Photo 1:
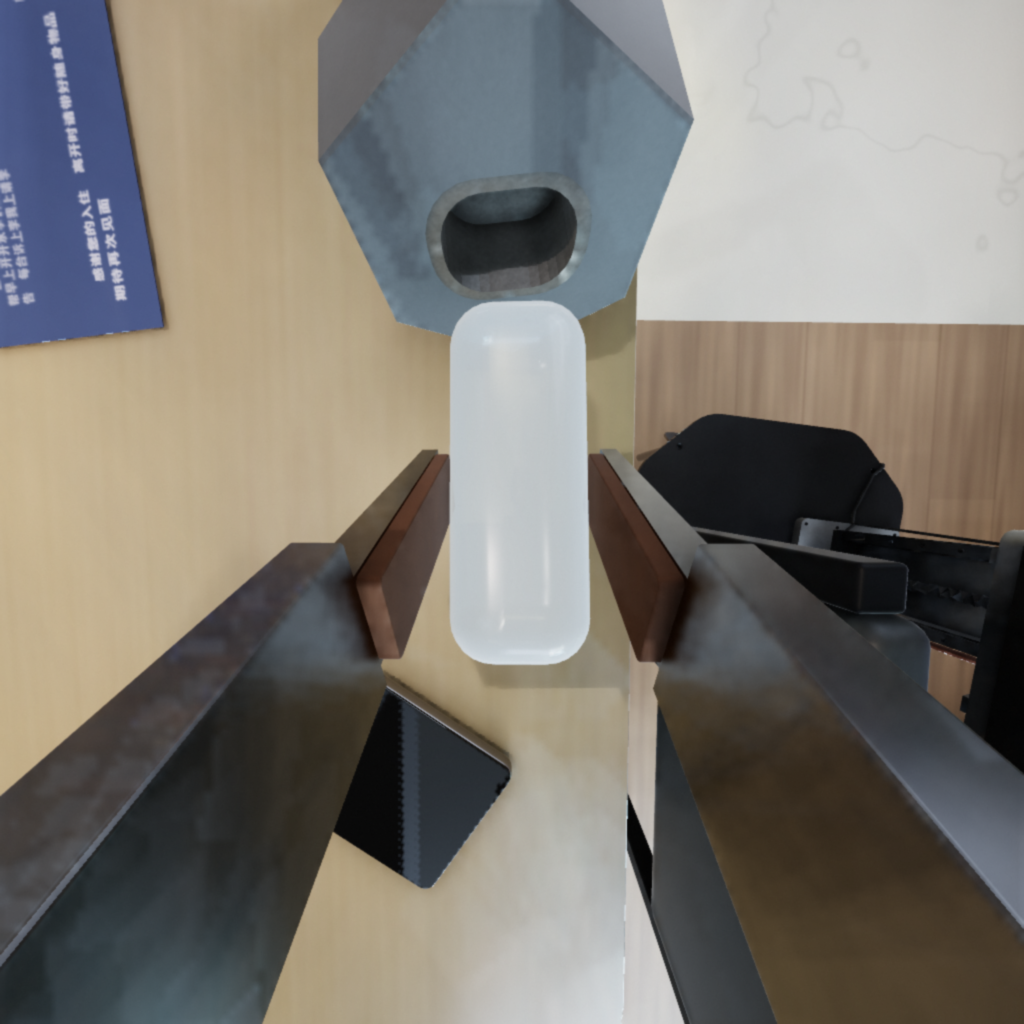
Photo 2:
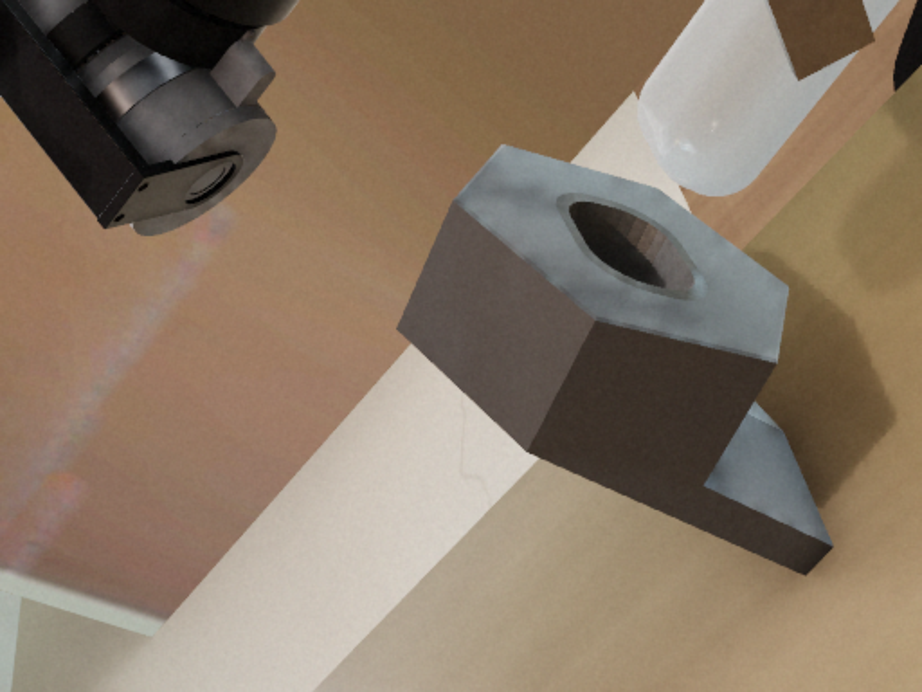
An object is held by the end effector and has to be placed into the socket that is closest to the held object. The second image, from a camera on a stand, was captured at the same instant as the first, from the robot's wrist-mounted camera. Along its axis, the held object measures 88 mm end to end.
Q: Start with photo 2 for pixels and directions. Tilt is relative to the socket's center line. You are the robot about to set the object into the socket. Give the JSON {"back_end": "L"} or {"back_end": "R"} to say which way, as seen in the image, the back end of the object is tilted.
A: {"back_end": "R"}
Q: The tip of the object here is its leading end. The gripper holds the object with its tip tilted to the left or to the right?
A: The tip is tilted to the left.
